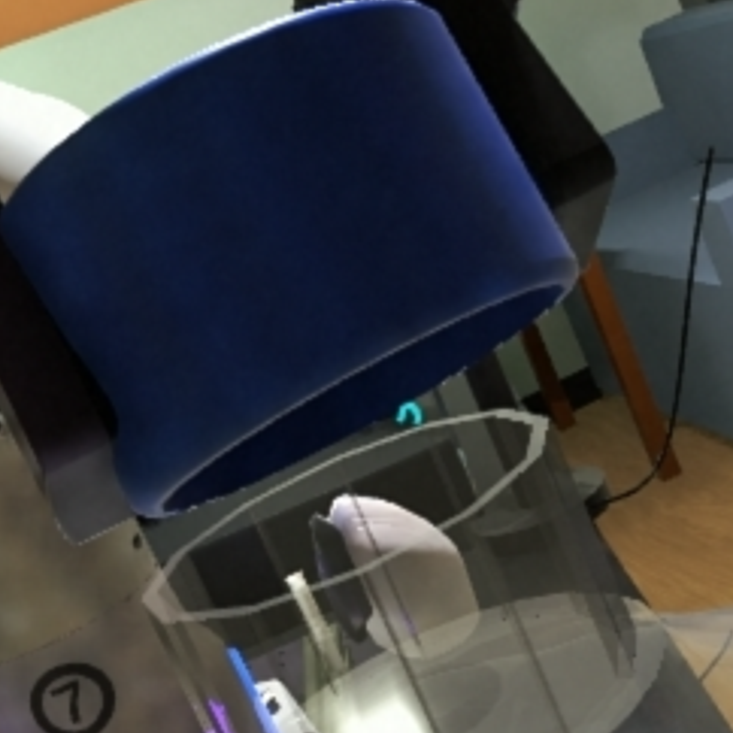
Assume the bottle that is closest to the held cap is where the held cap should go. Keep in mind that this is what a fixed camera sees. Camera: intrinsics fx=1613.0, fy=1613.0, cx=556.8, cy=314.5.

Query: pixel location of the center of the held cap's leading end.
(368, 399)
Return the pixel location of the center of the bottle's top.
(348, 507)
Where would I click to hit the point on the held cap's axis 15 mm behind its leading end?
(283, 245)
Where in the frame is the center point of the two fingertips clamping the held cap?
(353, 369)
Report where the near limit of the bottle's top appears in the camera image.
(370, 569)
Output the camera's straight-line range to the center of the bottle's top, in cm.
13.6 cm
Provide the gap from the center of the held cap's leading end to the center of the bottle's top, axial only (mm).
7.2
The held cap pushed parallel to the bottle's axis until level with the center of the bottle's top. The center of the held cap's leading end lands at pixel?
(402, 476)
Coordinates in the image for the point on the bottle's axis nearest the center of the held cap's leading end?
(313, 429)
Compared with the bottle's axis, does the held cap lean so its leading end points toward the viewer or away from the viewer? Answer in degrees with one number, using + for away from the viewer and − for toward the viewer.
-19
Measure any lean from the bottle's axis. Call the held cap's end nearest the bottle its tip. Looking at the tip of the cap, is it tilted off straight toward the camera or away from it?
Toward
